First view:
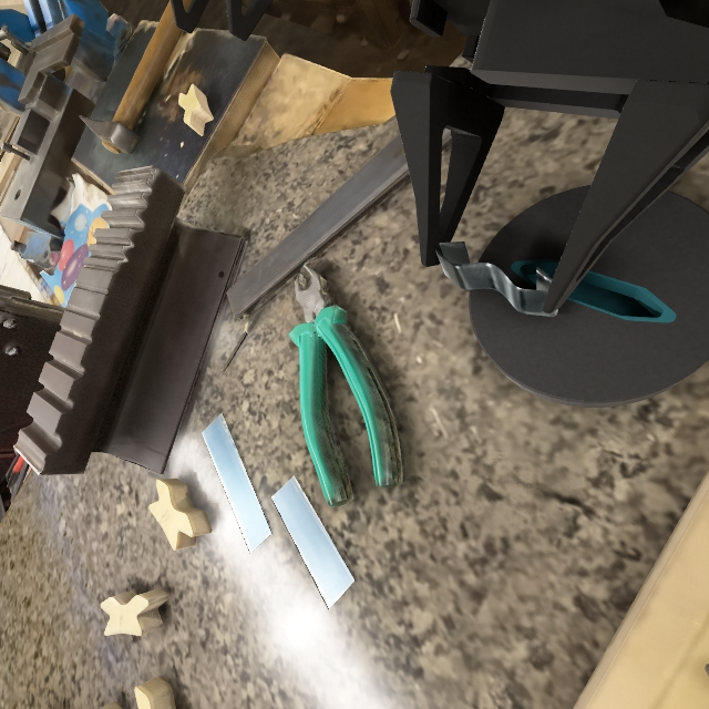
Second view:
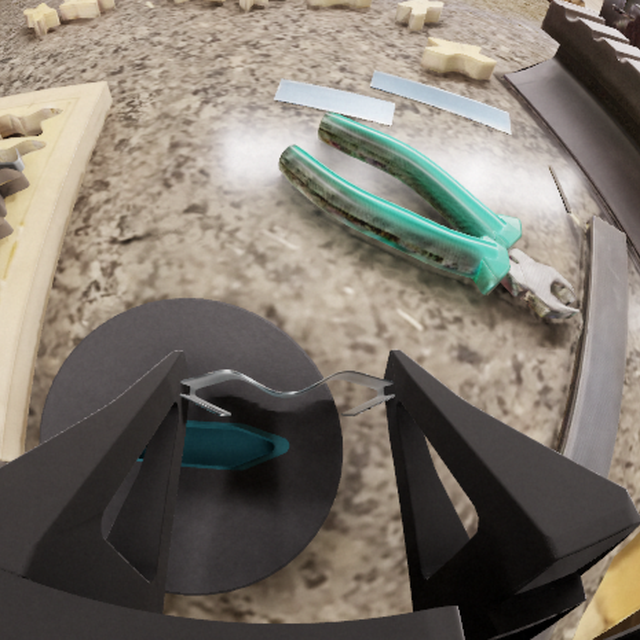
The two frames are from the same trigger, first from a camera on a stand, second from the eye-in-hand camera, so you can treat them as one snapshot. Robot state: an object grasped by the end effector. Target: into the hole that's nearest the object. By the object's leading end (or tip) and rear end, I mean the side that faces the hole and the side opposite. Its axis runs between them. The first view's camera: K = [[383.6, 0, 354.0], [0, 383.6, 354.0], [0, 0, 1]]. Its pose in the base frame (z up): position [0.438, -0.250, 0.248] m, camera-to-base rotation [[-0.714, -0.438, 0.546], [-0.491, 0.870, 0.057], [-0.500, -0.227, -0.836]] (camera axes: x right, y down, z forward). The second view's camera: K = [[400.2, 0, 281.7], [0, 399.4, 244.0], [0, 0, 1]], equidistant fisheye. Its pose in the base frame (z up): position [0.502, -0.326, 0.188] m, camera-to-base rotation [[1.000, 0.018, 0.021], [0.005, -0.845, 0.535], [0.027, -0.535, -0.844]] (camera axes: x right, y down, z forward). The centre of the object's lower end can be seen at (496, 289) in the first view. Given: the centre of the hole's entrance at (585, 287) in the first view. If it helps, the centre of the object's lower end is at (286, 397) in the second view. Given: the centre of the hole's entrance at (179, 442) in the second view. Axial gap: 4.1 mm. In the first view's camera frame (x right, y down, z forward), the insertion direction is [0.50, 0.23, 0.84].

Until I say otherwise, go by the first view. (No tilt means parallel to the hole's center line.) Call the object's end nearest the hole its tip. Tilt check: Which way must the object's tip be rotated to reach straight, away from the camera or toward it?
The tip must be rotated 5° away from the camera.
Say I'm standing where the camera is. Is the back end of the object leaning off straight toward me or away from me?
Away
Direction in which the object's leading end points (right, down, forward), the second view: [0.00, 0.41, 0.91]
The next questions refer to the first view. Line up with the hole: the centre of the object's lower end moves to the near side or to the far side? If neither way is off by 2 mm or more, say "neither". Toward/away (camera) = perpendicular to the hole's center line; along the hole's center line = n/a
Near side
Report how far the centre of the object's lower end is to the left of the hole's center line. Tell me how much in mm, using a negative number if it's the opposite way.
37
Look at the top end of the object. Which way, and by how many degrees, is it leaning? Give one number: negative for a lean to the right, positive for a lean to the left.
-7°
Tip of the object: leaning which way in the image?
Left
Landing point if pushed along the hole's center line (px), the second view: (286, 399)
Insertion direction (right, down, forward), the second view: [-0.03, 0.54, 0.84]
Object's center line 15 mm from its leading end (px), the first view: (493, 274)
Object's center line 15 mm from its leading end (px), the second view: (287, 395)
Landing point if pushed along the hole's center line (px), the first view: (498, 292)
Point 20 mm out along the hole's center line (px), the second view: (163, 437)
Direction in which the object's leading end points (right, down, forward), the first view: [0.40, 0.34, 0.85]
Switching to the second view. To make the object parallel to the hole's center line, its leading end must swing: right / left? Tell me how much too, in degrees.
2° left
